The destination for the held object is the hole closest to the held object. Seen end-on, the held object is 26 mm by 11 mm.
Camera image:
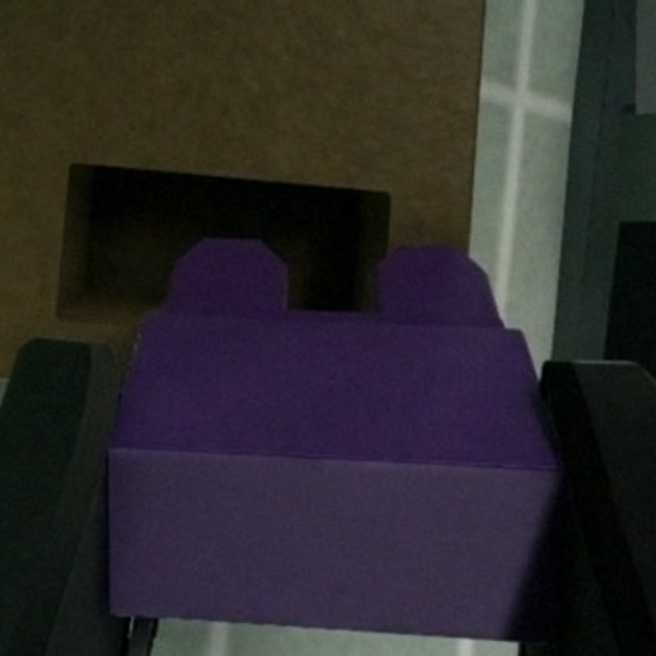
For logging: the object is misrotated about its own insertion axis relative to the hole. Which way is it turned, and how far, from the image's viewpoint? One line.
counterclockwise 4.2 degrees
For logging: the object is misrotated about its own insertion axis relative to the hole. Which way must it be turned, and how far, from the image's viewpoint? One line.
clockwise 4.2 degrees
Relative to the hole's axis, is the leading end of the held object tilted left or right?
Right
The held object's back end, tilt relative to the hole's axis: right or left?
Left
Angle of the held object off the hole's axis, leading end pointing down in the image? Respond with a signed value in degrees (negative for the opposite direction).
-16.2
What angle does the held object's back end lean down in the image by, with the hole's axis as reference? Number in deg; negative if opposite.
16.2
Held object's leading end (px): (329, 261)
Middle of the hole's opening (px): (222, 256)
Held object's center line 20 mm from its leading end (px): (329, 353)
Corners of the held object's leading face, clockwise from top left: (192, 234), (469, 244), (467, 288), (193, 277)
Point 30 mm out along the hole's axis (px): (223, 282)
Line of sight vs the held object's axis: 19.8°
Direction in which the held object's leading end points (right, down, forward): [0.13, -0.18, 0.98]
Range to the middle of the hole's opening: 13.7 cm
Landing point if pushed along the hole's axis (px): (326, 258)
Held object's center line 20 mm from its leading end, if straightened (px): (348, 278)
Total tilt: 16.7°
